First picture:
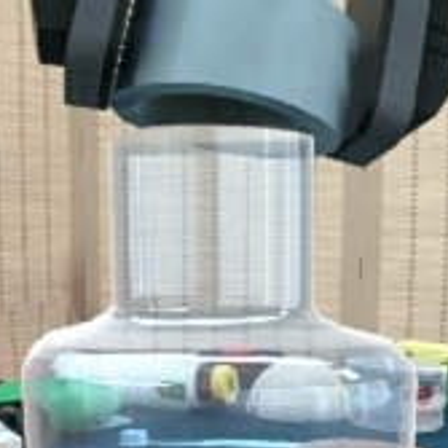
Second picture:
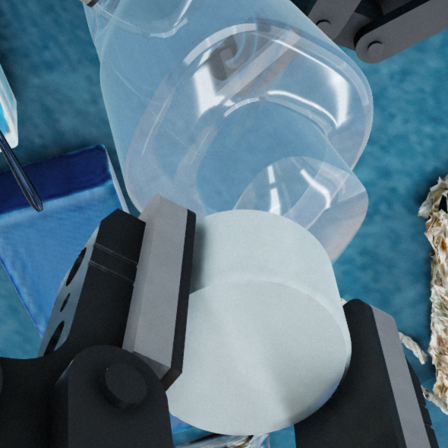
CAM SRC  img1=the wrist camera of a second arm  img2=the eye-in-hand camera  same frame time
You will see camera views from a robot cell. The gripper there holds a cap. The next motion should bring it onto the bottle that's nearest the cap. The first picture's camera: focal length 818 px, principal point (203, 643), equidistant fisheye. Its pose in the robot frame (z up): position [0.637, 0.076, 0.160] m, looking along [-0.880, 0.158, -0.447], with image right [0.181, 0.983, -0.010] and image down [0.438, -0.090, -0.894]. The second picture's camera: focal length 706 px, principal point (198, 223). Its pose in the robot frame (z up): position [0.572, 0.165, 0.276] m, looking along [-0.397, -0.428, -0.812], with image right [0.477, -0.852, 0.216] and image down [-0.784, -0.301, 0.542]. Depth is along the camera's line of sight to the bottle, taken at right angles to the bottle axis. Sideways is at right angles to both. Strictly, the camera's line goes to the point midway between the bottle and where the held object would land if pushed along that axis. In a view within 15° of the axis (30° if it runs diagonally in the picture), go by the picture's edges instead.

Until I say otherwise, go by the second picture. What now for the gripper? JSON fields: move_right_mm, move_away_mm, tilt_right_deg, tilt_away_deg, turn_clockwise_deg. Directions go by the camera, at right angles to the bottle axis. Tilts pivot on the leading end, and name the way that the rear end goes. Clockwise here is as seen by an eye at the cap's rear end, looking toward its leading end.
{"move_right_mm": 14.2, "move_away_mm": -4.2, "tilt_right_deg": 11, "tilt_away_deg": 7, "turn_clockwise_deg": 0}
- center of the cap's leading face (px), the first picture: (224, 124)
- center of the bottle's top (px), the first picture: (207, 140)
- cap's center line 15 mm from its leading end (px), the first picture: (243, 36)
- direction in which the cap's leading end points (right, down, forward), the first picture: [-0.19, 0.92, 0.33]
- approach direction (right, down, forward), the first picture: [0.01, 0.89, 0.45]
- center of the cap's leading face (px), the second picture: (240, 292)
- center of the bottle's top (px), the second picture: (295, 225)
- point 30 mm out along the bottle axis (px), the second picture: (362, 338)
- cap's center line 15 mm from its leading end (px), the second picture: (243, 349)
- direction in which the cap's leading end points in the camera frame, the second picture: [0.01, -0.53, 0.85]
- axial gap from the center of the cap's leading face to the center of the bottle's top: 4.8 mm
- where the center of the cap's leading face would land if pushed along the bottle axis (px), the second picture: (233, 276)
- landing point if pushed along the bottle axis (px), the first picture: (224, 155)
